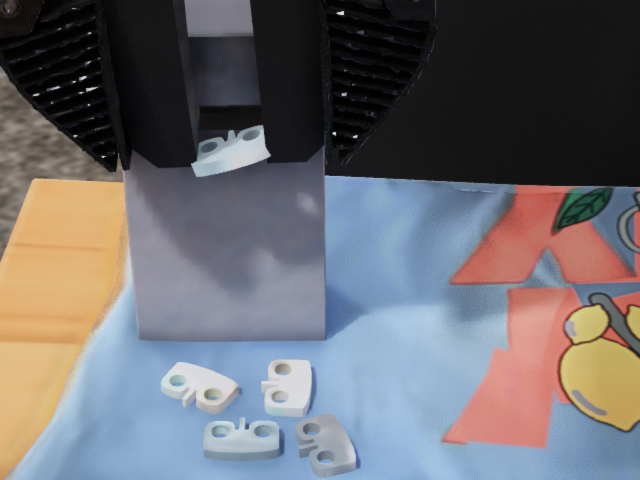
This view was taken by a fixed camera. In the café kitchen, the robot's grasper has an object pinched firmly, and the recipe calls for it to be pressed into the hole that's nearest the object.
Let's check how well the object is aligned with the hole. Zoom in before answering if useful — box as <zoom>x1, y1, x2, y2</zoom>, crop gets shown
<zoom>130, 10, 340, 220</zoom>
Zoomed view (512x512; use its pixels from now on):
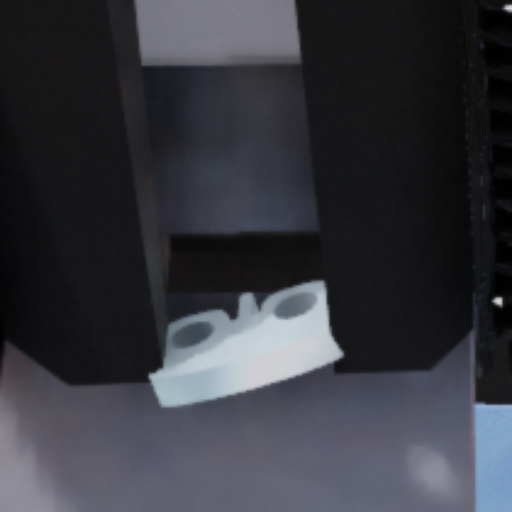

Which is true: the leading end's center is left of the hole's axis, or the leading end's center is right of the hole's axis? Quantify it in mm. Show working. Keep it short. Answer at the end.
Leading end at (252, 307), hole at (276, 262)
Gap along the axis ≈ 8.0 mm
Pushed straight in, it lands at (255, 261)
Its miss has a component of 21.6 px left
Scale that way ≈ 10.49 px/mm
Offset = 21.6 / 10.49 = 2.1 mm
Answer: 2.1 mm left

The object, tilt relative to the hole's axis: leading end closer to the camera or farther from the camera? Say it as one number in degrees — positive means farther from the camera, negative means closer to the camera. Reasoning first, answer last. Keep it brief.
If it were straight, the object would be seen about 33° from end-on
It's seen about 30° from end-on
Its rear end leans 33 - 30 = 3° closer to the camera, so its leading end points farther from the camera
Answer: +3

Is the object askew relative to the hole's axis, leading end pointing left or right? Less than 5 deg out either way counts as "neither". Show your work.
Leading end at (252, 307)
10 mm back along its center line: (247, 361)
If it were straight, that would be at (248, 367)
The difference has a component of 1.7 px left
At about 10.88 px/mm, that's 1.7 / 10.88 = 0.2 mm
Its rear end leans asin(0.2 / 10) = 1° that way, so its leading end points right
Answer: neither

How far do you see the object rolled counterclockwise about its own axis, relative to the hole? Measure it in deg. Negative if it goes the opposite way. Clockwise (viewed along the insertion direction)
+17

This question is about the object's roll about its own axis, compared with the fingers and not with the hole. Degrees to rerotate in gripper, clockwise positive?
+15°

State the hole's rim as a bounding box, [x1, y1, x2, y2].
[162, 231, 389, 293]

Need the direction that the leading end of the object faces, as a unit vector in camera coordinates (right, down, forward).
[0.01, -0.55, 0.83]

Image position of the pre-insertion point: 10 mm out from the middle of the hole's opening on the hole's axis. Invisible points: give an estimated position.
(273, 320)

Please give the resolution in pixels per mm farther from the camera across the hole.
8.8
